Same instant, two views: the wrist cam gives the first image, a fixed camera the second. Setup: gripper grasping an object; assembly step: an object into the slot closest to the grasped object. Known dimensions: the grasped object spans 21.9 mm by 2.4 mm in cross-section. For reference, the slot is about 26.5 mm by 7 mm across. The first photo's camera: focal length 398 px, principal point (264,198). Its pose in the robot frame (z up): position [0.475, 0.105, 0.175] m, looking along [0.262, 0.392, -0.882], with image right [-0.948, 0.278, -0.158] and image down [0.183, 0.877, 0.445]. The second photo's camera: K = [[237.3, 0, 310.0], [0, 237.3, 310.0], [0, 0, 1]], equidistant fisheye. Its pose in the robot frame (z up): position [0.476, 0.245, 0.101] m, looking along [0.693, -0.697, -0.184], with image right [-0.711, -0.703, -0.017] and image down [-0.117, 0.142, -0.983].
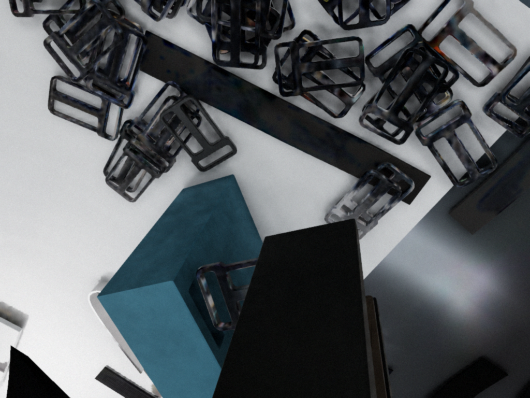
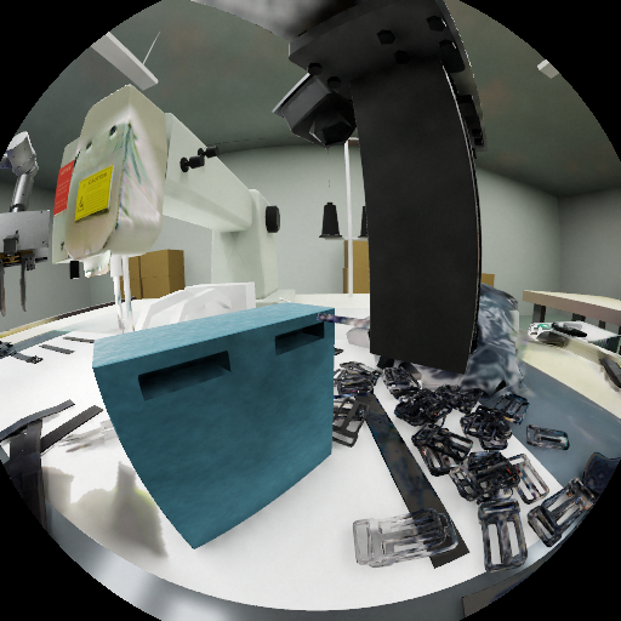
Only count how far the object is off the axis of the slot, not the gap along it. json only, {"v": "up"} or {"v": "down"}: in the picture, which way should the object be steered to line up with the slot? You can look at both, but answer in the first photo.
{"v": "down"}

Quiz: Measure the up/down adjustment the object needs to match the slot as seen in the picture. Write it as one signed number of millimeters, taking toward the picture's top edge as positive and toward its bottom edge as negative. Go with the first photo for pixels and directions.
-4.5 mm

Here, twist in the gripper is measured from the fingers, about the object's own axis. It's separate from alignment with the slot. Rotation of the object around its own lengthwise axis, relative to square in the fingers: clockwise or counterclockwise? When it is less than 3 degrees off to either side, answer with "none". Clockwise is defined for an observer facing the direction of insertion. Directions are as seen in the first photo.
clockwise

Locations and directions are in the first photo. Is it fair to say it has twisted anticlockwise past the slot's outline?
No

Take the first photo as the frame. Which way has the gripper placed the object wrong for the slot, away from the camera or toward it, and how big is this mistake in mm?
Toward the camera, 11.1 mm.

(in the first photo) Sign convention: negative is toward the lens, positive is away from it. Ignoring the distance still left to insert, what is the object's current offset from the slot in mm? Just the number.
-11.1
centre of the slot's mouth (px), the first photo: (207,314)
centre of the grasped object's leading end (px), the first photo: (205,300)
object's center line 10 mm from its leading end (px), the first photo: (234,294)
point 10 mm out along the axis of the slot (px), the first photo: (233,309)
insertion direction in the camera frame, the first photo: [-0.93, 0.24, 0.29]
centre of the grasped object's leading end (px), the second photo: (332,318)
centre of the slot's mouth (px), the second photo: (302,337)
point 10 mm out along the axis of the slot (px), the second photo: (324,342)
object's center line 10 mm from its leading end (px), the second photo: (355,321)
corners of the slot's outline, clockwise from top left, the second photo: (274,336), (324,321), (324,337), (275,356)
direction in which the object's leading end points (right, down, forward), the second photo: [-0.76, -0.11, 0.64]
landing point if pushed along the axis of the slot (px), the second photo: (319,316)
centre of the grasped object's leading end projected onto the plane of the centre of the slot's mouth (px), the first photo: (189,303)

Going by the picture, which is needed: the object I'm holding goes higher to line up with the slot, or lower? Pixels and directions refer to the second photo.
lower

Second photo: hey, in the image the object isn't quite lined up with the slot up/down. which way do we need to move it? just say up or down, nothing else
down

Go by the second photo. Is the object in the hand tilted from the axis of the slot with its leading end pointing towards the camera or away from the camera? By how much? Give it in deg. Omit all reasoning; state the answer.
0 degrees

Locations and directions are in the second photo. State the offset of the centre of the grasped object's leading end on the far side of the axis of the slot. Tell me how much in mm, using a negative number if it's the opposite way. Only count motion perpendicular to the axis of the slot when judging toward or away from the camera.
+7.8
